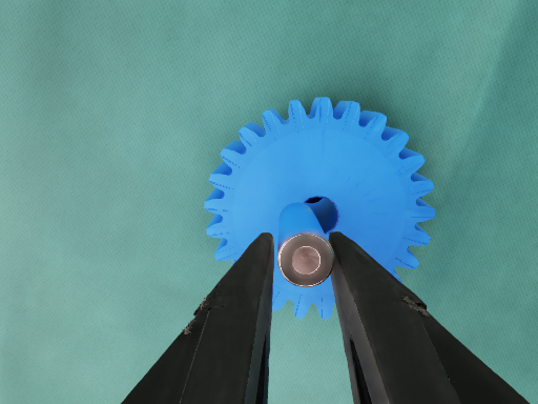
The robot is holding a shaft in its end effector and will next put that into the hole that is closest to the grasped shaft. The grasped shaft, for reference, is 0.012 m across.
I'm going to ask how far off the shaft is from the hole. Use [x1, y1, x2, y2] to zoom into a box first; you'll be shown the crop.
[240, 150, 390, 300]
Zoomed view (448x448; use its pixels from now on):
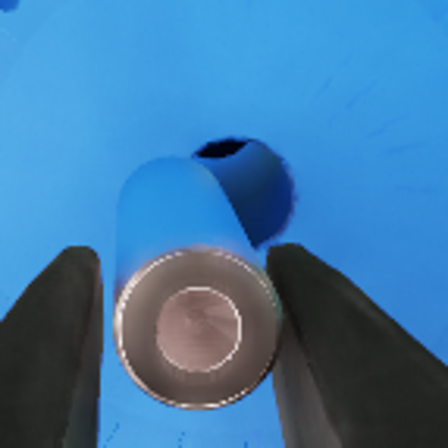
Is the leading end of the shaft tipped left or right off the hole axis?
Left
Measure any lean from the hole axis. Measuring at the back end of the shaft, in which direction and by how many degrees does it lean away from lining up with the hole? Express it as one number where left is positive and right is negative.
-2°
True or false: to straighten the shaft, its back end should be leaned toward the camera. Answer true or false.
false
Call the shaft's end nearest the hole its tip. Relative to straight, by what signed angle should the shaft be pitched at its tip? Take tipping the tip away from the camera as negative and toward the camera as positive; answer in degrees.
+7°
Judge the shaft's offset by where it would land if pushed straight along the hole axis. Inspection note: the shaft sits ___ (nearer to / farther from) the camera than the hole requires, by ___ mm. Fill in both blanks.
Nearer to, 3 mm
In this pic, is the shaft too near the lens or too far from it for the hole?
Too near
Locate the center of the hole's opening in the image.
(235, 197)
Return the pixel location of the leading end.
(171, 209)
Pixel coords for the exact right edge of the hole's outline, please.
(292, 187)
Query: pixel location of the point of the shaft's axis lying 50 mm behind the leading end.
(198, 329)
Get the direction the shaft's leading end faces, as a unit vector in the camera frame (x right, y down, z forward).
[0.03, -0.12, 0.99]
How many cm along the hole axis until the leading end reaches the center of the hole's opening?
0.9 cm
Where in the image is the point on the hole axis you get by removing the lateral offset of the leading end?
(241, 220)
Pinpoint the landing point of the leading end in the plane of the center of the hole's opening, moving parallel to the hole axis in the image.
(169, 186)
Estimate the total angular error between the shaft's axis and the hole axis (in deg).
7°
